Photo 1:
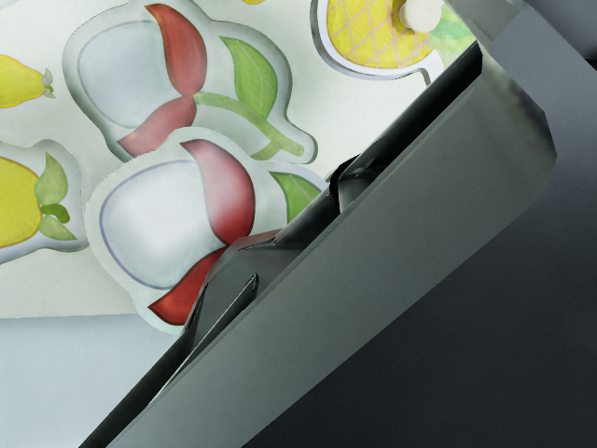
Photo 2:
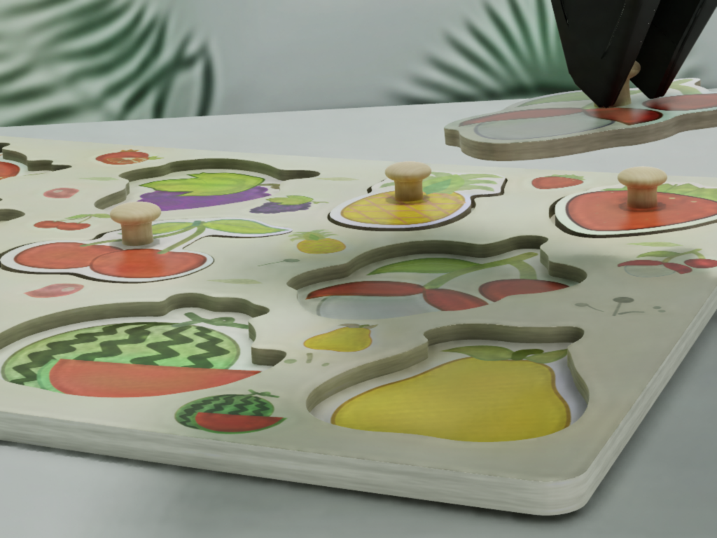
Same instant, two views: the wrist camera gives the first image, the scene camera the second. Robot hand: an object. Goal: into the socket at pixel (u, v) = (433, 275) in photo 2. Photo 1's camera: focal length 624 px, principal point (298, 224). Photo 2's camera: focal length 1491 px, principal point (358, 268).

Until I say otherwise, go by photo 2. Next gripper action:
Swing the object's rear end 5° right, pivoting on its leading end. Shift the object 37.0 mm left and 7.4 mm farther from the camera. Then slide it straight in.
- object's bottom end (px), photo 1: (240, 250)
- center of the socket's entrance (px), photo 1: (198, 100)
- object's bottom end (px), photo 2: (597, 124)
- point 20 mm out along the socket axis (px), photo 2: (431, 191)
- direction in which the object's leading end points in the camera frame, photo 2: [0.11, 0.96, 0.25]
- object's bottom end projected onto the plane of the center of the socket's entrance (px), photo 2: (595, 283)
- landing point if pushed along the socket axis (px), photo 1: (206, 226)

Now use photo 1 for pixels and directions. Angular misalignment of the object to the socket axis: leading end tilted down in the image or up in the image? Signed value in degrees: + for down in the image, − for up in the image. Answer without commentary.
5

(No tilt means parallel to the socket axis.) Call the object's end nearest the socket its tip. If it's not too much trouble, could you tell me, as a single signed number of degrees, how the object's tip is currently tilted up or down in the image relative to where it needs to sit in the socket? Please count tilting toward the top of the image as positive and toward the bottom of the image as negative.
-5°

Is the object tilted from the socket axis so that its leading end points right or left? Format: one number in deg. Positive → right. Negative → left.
0

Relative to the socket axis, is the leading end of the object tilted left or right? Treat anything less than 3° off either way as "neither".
neither

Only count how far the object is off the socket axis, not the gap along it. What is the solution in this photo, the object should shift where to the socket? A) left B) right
A

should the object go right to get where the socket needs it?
no
